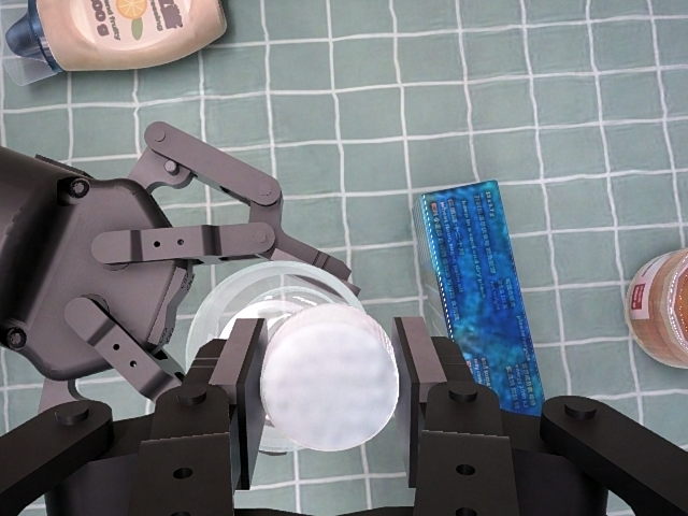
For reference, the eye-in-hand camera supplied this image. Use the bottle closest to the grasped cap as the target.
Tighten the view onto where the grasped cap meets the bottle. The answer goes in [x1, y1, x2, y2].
[140, 130, 510, 500]
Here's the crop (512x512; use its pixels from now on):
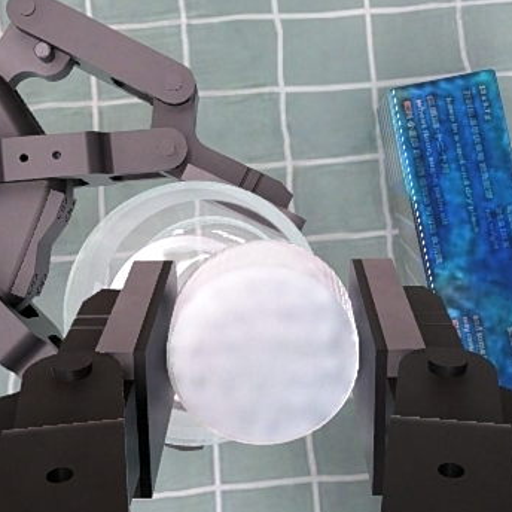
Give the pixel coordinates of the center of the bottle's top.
(181, 319)
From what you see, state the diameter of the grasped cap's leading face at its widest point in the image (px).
182 px
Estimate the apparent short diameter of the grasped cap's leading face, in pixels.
168 px
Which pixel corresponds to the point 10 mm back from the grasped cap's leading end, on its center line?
(263, 350)
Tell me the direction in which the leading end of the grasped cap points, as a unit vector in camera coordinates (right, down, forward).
[-0.02, -0.24, 0.97]
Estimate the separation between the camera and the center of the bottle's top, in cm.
16.8 cm
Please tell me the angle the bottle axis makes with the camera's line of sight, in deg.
5 deg
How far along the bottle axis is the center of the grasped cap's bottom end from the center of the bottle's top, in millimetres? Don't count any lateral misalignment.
Can't tell exactly from nearly end-on: roughly 2 to 20 mm. A side view would help.
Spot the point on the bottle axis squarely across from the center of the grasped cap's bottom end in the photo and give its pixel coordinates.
(178, 321)
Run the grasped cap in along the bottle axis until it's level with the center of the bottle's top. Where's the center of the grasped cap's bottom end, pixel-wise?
(262, 323)
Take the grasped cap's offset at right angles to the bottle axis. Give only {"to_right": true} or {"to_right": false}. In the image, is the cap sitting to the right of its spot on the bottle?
{"to_right": true}
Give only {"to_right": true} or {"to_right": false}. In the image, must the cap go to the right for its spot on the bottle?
{"to_right": false}
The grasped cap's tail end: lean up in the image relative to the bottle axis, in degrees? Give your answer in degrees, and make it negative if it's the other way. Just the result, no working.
-20
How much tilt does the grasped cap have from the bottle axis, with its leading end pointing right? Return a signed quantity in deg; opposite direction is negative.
0
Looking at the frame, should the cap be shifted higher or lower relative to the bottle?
Higher
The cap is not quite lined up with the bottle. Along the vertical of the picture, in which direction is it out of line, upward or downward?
Downward
